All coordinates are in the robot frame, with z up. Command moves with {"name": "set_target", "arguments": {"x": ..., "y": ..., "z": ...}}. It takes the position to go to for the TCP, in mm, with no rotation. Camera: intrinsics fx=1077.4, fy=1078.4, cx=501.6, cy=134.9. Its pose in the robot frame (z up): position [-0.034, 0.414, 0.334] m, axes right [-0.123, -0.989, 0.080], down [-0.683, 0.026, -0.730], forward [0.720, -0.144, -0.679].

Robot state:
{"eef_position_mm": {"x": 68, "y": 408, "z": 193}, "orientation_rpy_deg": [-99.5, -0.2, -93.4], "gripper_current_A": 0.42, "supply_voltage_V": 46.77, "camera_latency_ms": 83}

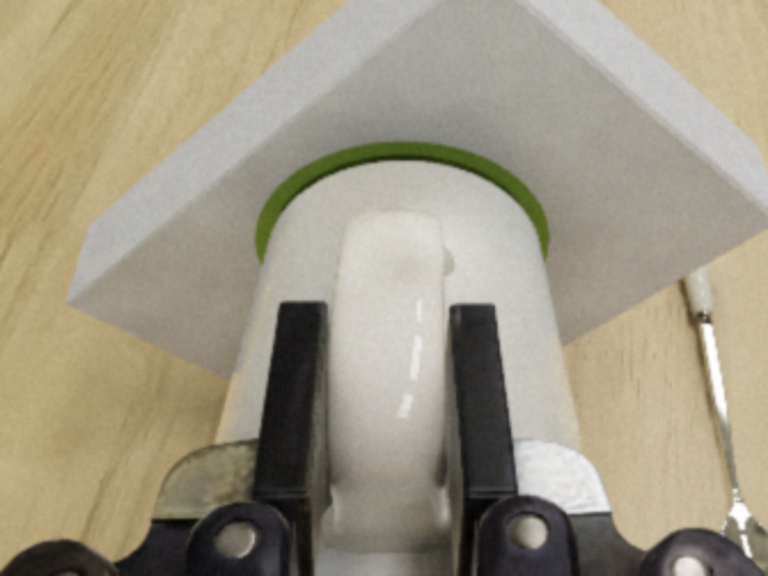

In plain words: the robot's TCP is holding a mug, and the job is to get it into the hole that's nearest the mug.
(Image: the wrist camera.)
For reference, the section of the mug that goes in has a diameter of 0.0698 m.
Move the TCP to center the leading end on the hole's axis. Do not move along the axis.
{"name": "set_target", "arguments": {"x": 68, "y": 408, "z": 177}}
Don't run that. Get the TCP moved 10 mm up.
{"name": "set_target", "arguments": {"x": 68, "y": 408, "z": 203}}
